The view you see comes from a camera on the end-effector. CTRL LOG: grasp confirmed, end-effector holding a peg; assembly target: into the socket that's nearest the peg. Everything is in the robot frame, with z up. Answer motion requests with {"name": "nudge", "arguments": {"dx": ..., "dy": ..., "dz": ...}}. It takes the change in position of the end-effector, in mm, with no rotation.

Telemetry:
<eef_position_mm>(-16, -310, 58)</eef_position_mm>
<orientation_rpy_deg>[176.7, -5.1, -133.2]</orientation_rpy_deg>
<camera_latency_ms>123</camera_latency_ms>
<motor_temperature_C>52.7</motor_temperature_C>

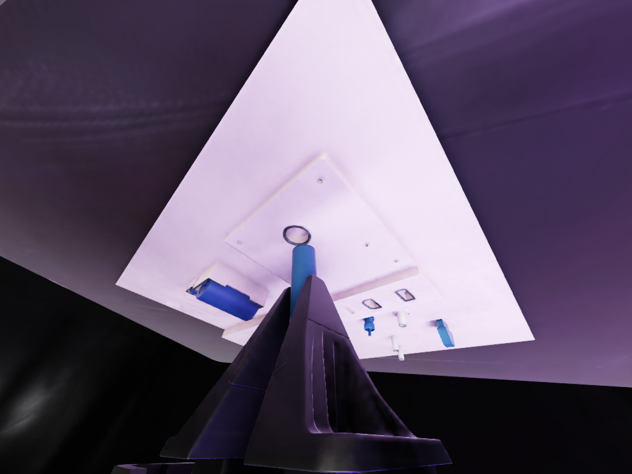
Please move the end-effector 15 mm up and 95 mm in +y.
{"name": "nudge", "arguments": {"dx": 0, "dy": 95, "dz": 15}}
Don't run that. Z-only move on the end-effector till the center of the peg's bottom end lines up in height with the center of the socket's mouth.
{"name": "nudge", "arguments": {"dx": 0, "dy": 0, "dz": -17}}
